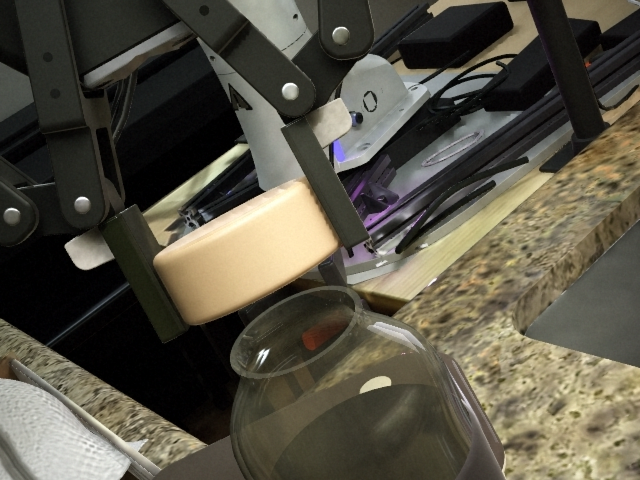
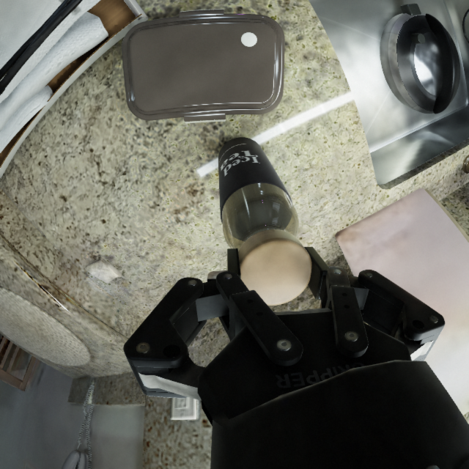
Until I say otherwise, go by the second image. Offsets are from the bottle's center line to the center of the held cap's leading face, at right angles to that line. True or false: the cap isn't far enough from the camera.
True
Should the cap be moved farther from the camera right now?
Yes
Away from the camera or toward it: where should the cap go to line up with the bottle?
Away from it
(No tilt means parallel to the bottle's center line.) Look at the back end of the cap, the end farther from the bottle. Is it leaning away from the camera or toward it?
Toward it
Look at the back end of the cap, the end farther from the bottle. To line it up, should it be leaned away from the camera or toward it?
Away
